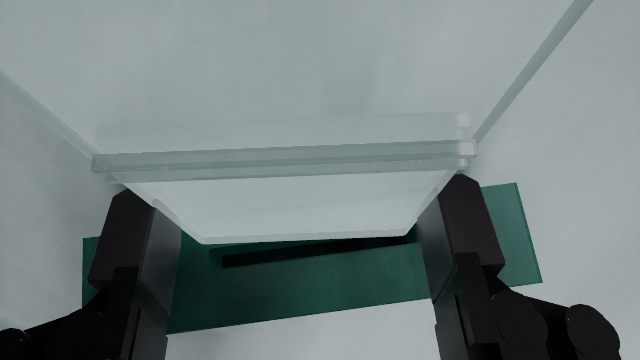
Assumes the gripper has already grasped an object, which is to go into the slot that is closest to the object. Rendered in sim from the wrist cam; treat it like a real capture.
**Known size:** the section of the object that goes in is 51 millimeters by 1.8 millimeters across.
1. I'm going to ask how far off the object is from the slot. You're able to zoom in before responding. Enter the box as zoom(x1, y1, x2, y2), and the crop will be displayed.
zoom(120, 0, 480, 360)
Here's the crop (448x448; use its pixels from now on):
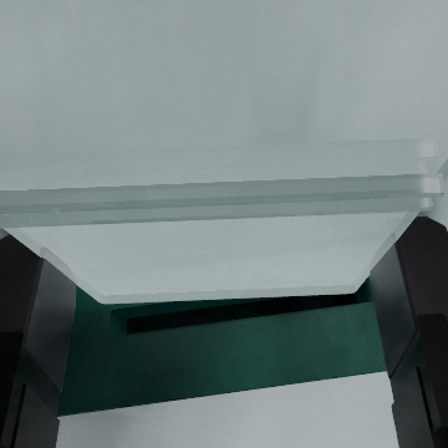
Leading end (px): (228, 294)
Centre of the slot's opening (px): (242, 305)
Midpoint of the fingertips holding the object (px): (221, 257)
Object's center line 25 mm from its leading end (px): (221, 261)
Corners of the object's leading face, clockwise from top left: (101, 295), (354, 285), (355, 293), (100, 304)
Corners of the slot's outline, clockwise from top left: (110, 309), (369, 275), (374, 301), (111, 336)
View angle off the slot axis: 7.7°
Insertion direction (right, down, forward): [-0.01, 0.28, 0.96]
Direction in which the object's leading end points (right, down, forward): [0.01, 0.33, 0.94]
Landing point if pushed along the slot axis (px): (228, 298)

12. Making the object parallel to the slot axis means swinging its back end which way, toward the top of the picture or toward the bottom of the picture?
Down

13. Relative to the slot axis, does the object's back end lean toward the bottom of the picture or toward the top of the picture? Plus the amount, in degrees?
3.4° up

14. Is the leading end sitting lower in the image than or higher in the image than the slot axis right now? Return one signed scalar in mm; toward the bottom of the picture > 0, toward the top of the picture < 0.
-1.5

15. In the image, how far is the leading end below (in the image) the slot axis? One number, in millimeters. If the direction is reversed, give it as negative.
-1.5

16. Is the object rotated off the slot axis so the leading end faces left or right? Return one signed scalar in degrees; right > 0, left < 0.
+0.7

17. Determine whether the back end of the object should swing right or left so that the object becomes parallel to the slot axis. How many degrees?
0.7° right

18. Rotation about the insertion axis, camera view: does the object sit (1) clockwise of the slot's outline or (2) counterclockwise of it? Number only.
1
